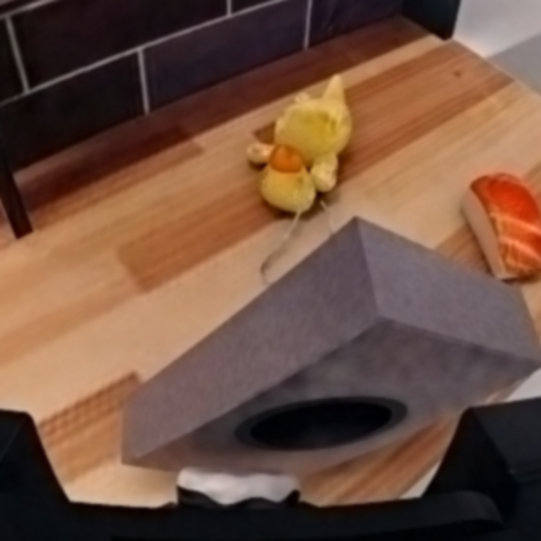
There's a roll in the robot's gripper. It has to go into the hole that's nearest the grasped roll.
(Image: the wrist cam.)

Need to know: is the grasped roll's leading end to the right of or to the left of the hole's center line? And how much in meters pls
left, 0.0234 m
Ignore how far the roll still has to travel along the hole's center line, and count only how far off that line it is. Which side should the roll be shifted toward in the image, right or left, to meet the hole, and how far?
Right, 23.4 mm
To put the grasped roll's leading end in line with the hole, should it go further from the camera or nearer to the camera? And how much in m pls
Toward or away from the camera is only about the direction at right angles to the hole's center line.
nearer, 0.0111 m
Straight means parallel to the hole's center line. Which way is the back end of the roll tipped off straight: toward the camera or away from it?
The back end is tipped away from the camera.
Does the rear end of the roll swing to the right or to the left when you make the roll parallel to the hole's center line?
right
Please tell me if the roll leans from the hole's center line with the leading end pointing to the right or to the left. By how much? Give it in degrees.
right, 7°
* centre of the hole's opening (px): (321, 427)
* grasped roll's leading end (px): (238, 468)
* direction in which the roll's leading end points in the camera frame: [0.04, -0.88, 0.47]
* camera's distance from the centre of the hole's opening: 15.2 cm
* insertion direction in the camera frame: [-0.04, -0.72, 0.70]
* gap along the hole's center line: 0.0066 m
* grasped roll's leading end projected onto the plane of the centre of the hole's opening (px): (237, 446)
